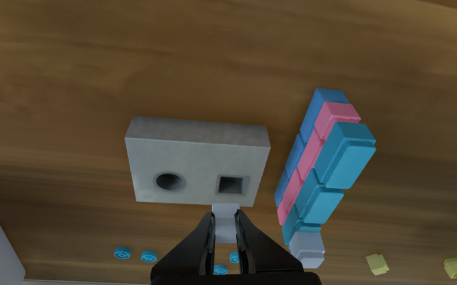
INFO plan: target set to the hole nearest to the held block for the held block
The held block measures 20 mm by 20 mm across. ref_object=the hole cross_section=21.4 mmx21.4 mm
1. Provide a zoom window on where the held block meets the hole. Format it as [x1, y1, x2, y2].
[160, 150, 260, 250]
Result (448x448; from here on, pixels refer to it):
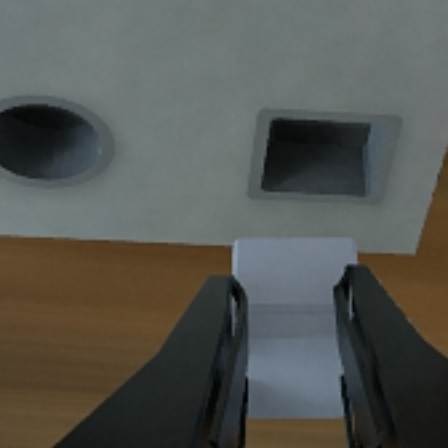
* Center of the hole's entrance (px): [322, 158]
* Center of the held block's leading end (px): [294, 283]
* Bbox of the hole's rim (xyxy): [260, 117, 388, 196]
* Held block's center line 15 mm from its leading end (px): [295, 350]
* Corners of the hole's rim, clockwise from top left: [271, 117], [388, 124], [370, 196], [260, 191]
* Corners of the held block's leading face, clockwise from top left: [233, 237], [355, 236], [351, 327], [234, 328]
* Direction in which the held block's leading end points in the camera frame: [-0.03, -0.46, 0.89]
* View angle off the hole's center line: 51°
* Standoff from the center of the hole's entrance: 28.4 mm
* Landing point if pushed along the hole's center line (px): [291, 150]
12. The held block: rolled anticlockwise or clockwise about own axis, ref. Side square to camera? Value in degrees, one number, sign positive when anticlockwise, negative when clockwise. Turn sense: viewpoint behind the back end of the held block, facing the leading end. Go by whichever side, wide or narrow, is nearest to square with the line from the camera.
-2
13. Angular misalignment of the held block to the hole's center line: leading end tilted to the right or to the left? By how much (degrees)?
0°
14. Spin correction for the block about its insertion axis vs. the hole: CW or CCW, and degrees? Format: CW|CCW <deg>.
CW 6
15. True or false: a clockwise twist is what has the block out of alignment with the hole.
False
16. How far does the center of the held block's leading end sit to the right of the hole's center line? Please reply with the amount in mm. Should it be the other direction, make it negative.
-5.8
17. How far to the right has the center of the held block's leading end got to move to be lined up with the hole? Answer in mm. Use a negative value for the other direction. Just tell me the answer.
5.8
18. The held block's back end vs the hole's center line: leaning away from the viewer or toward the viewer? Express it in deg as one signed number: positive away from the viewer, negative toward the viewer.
-14
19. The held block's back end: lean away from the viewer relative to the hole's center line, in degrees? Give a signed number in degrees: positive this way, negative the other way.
-14
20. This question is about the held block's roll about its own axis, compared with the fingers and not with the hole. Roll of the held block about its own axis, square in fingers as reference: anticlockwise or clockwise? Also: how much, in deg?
Clockwise, 2°
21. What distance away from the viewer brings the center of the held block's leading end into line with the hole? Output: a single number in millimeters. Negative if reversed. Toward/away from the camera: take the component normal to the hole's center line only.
2.6
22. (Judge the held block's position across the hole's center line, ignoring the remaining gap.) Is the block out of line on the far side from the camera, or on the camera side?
On the camera side, 2.6 mm.
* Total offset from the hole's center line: 6.4 mm
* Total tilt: 14°
